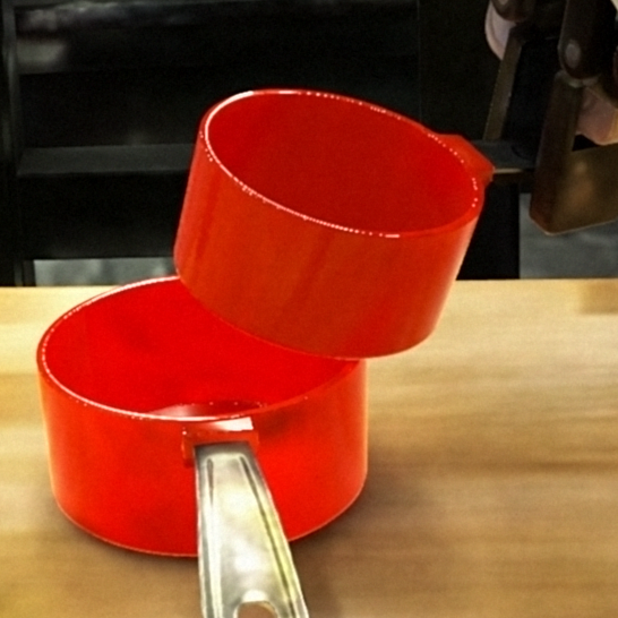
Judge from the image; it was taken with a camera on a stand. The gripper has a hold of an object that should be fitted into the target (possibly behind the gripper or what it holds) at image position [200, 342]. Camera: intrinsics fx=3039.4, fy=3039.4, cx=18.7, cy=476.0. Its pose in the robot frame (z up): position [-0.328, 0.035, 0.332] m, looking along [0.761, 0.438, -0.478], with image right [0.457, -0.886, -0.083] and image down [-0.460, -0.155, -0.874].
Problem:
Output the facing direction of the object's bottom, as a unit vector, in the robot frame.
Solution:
[-0.04, 0.29, -0.96]

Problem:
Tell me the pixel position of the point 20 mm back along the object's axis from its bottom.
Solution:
(328, 209)

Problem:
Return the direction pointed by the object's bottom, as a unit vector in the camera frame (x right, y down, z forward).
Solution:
[-0.19, 0.81, 0.55]

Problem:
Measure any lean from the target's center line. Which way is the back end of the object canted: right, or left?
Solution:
It's canted right.

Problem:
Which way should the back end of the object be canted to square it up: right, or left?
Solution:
It should be canted left.

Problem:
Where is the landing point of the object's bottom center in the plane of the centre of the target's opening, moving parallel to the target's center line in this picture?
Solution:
(307, 330)

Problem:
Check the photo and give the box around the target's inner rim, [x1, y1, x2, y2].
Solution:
[45, 276, 356, 415]

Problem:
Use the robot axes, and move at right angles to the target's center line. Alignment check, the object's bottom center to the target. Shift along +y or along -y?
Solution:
+y

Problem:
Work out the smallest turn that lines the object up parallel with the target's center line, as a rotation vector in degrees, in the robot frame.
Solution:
[-17, -2, 0]

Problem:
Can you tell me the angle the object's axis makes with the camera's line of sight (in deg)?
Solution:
61.2 degrees

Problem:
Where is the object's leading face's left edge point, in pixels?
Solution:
(172, 263)

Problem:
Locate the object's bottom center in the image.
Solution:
(305, 288)

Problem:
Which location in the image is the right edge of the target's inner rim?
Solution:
(358, 334)

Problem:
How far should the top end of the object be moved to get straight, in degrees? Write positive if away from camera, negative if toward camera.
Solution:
+5.0°

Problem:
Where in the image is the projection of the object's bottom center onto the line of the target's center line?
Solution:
(198, 300)

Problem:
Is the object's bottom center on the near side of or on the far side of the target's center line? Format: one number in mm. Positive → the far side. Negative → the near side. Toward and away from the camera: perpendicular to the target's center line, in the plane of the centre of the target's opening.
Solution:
3.2

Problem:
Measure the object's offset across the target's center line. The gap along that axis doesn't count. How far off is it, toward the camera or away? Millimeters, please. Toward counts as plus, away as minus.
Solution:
-3.2 mm

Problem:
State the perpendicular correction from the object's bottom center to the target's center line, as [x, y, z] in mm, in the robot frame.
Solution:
[-12.8, 20.0, 0.0]
